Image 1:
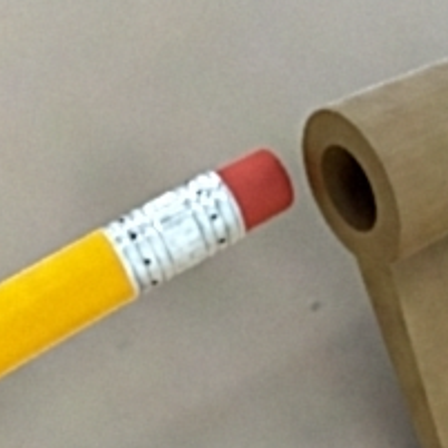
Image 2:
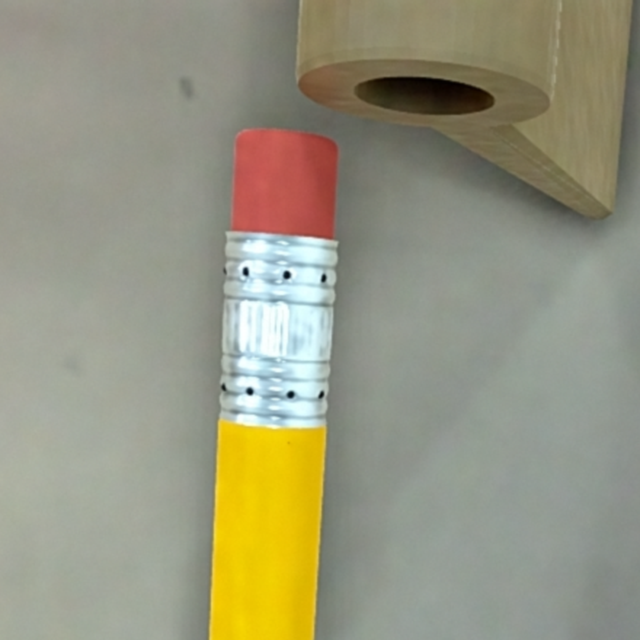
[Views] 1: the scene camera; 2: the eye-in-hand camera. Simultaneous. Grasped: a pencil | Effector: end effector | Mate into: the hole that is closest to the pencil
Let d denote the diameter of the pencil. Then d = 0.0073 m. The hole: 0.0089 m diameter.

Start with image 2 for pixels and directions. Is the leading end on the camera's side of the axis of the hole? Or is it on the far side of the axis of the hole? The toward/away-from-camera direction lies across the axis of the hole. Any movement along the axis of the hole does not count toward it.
far side
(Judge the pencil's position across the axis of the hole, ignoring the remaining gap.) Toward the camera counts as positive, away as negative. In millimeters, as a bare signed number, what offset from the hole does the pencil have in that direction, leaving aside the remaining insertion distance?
-2.7
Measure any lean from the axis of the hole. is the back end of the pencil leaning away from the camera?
yes
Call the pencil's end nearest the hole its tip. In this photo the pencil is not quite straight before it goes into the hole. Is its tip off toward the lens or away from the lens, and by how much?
Toward the lens, 5°
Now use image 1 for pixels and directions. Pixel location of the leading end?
(278, 176)
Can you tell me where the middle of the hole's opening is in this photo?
(348, 188)
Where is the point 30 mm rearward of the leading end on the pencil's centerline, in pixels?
(10, 324)
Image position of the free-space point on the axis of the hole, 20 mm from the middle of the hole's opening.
(157, 279)
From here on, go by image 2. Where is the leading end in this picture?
(287, 135)
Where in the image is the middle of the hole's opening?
(424, 96)
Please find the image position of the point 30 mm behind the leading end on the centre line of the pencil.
(264, 587)
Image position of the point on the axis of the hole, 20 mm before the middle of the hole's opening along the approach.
(402, 419)
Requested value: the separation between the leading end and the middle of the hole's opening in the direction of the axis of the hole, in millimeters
2.5 mm
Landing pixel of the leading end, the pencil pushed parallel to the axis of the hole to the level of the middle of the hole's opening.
(289, 95)
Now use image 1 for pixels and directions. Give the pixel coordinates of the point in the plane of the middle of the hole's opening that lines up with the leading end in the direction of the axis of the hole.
(299, 167)
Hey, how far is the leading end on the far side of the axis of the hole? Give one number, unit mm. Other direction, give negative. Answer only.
8.0
